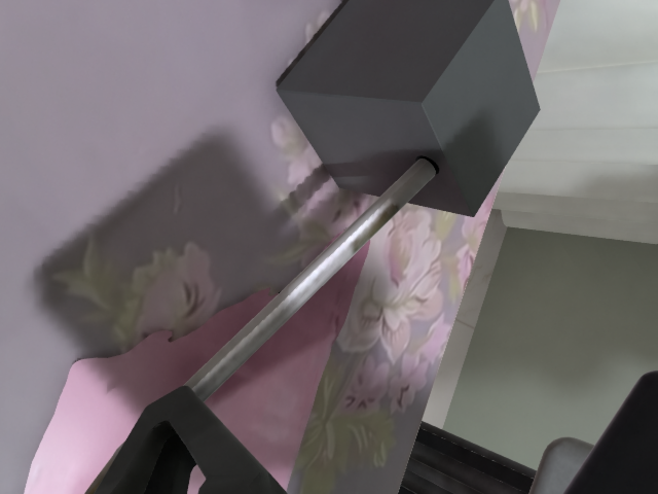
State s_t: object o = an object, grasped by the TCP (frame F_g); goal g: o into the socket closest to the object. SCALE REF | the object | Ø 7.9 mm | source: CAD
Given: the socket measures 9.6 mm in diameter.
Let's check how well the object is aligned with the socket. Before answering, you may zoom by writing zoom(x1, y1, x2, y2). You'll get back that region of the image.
zoom(370, 130, 480, 240)
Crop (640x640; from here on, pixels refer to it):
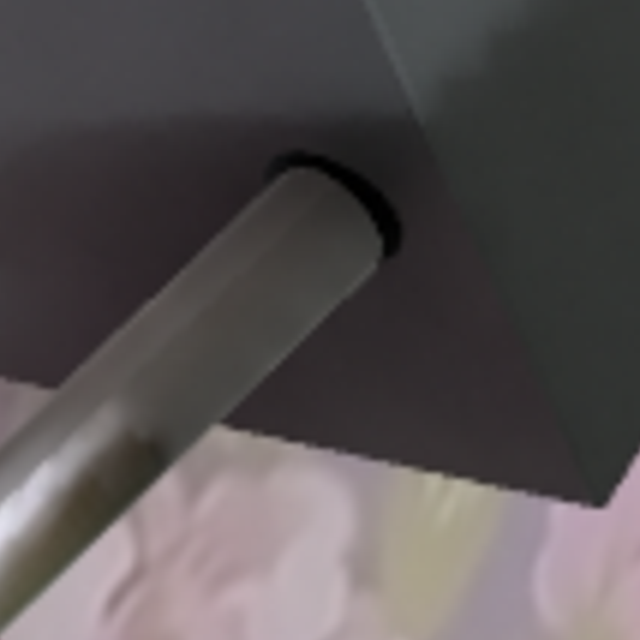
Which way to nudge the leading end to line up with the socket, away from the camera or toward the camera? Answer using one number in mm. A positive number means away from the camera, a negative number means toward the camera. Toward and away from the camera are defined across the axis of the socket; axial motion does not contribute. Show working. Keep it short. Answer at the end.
Leading end at (331, 218), socket at (333, 206)
Gap along the axis ≈ 1.9 mm
Pushed straight in, it lands at (347, 195)
Its miss has a component of 16.7 px toward the camera
Scale that way ≈ 8.45 px/mm
Offset = 16.7 / 8.45 = 2.0 mm
=> 2.0
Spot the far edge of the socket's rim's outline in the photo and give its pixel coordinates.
(311, 239)
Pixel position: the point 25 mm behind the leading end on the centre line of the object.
(58, 483)
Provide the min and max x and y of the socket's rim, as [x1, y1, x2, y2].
[264, 150, 403, 261]
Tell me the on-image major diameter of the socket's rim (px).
157 px
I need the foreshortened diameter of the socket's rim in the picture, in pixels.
80 px
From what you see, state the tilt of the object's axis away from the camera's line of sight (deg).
61 degrees
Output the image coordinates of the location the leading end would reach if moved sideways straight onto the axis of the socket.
(318, 229)
